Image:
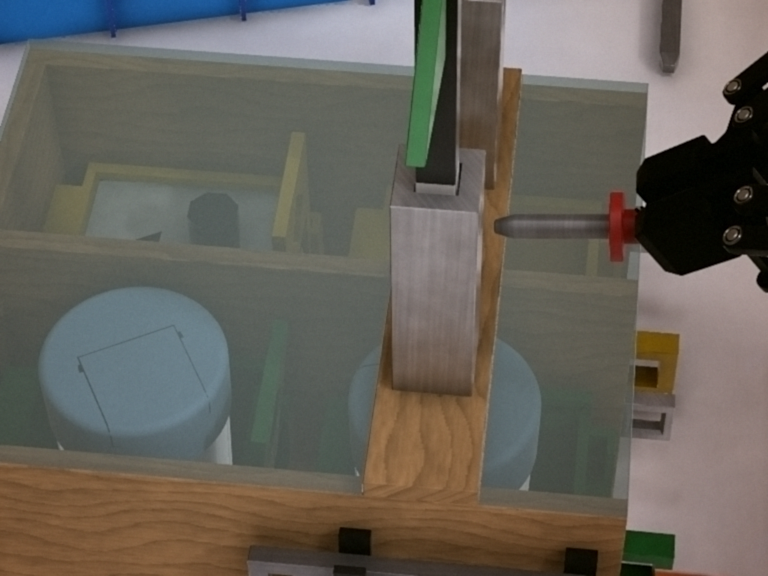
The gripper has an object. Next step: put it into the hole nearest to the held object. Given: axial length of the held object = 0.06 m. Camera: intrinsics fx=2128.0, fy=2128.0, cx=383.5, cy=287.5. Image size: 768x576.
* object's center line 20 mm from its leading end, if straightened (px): (580, 233)
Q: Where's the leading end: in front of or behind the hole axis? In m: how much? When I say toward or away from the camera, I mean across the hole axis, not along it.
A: Unclear from this view: probably between 0.0130 m in front and 0.0120 m behind. I'd look again from closer, or from another side.
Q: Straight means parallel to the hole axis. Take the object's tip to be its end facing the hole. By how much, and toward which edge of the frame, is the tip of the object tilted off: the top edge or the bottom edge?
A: 4° toward the bottom edge
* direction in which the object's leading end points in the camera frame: [-0.99, 0.00, 0.17]
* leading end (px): (494, 226)
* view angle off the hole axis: 88°
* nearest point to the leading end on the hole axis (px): (494, 217)
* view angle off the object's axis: 83°
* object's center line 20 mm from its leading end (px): (580, 226)
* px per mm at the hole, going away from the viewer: 0.2
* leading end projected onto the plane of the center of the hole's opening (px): (480, 225)
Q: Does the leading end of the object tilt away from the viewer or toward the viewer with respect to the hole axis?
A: away
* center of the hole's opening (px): (480, 216)
